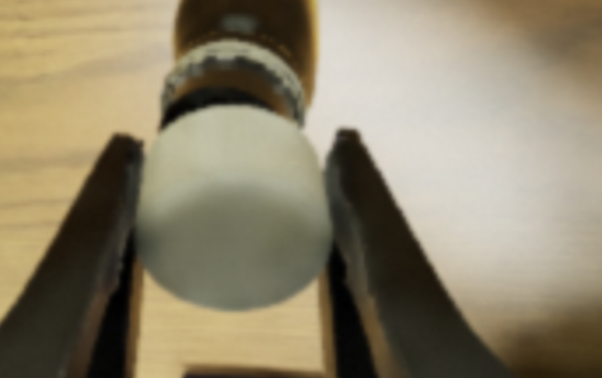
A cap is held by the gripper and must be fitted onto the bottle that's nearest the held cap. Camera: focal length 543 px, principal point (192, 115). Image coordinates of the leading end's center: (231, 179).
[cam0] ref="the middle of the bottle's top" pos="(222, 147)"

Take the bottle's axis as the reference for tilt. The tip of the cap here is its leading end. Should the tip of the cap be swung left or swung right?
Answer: It should be swung right.

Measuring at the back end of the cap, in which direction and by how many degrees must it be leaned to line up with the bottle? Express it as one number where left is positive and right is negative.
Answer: +8°
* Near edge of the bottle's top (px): (235, 89)
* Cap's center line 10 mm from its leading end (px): (232, 221)
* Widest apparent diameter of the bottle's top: 135 px
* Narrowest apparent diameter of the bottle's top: 109 px
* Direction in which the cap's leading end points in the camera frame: [0.05, -0.54, 0.84]
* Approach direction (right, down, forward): [0.20, -0.52, 0.83]
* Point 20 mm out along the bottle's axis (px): (202, 222)
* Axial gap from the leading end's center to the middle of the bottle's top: 8.6 mm
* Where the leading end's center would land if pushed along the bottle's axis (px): (237, 150)
